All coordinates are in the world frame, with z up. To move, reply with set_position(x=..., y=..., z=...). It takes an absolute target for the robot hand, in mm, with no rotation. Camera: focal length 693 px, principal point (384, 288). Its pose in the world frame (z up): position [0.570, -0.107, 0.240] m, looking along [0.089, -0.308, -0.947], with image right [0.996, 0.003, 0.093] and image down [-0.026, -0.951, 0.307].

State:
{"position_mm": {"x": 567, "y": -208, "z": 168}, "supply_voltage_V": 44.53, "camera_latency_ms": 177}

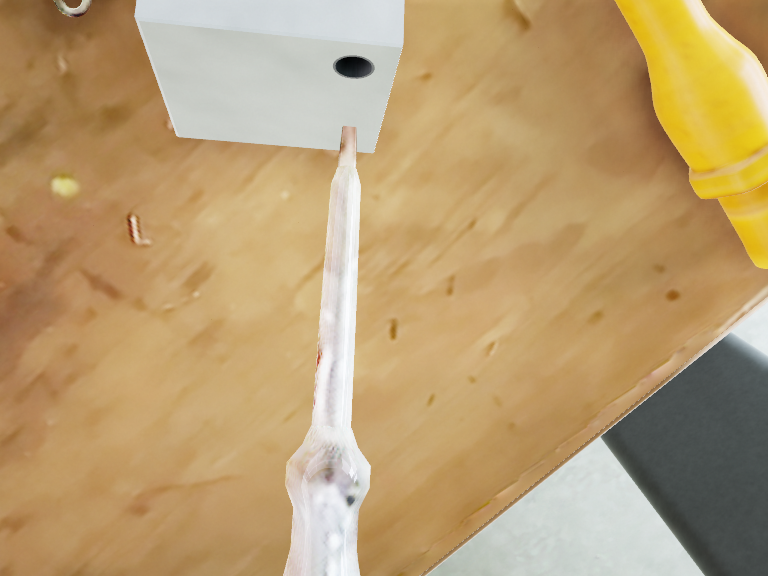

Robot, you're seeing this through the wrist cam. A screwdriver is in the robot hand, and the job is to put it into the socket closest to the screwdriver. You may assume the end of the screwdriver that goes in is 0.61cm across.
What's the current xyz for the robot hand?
{"x": 567, "y": -208, "z": 168}
